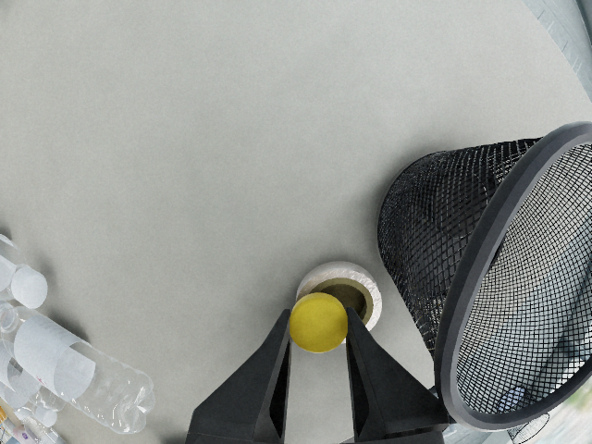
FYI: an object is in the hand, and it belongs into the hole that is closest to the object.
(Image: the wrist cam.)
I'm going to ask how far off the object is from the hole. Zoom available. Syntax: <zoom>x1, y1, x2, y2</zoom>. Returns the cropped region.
<zoom>240, 240, 390, 390</zoom>
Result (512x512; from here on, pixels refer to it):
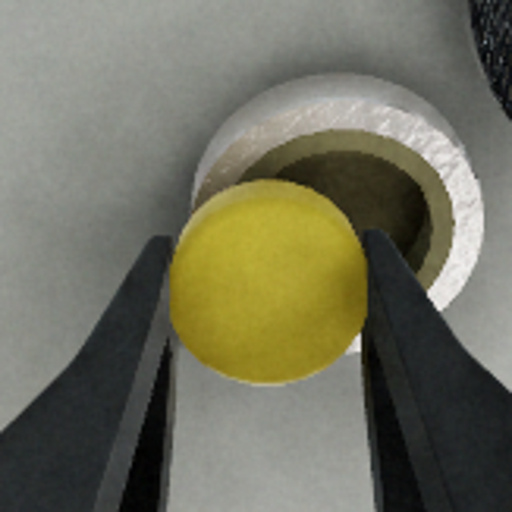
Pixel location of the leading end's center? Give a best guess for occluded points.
(268, 271)
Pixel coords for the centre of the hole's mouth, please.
(337, 237)
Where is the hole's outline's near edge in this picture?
(333, 151)
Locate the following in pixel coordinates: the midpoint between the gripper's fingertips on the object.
(267, 261)
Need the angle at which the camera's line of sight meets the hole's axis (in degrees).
30
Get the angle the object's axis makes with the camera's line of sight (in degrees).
17
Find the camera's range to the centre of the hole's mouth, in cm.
15.0 cm
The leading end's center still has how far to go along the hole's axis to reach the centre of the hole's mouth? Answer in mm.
6.4 mm
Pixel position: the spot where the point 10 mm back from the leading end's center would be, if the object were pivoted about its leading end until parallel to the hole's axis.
(267, 307)
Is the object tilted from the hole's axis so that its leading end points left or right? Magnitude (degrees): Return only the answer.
1° left
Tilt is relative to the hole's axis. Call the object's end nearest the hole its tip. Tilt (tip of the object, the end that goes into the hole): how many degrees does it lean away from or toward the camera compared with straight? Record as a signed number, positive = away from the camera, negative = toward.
15°
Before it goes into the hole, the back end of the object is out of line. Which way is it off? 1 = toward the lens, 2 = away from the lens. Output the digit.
1
